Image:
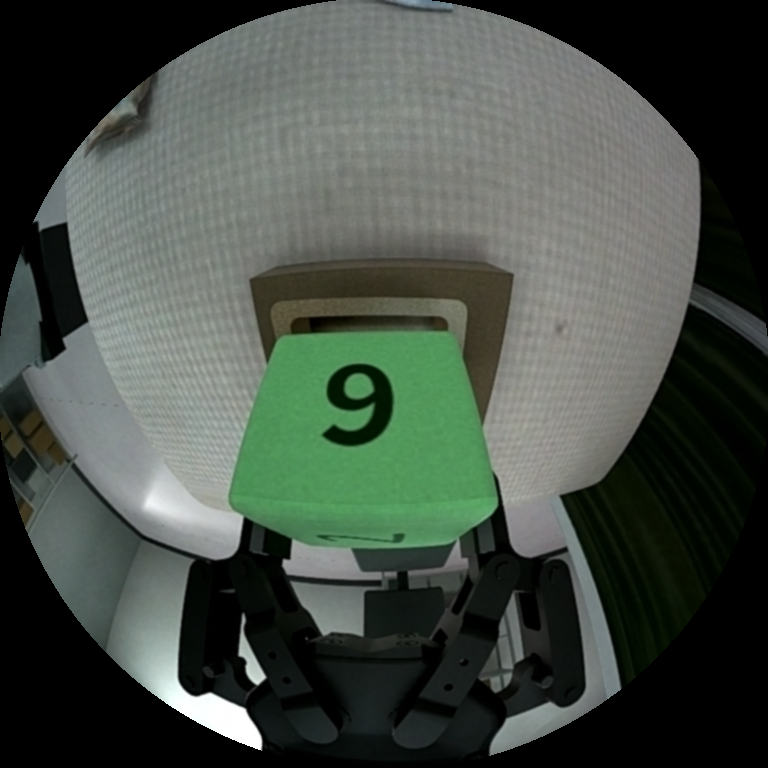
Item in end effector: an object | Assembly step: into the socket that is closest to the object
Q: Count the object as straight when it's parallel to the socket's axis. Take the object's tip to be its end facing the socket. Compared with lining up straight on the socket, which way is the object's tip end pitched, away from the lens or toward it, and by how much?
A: Toward the lens, 16°

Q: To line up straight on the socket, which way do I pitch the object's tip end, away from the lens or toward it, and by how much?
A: Away from the lens, 16°

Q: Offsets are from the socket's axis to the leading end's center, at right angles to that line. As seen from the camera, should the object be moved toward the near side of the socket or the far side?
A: far

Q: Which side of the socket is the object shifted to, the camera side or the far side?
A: The camera side, 5 mm.
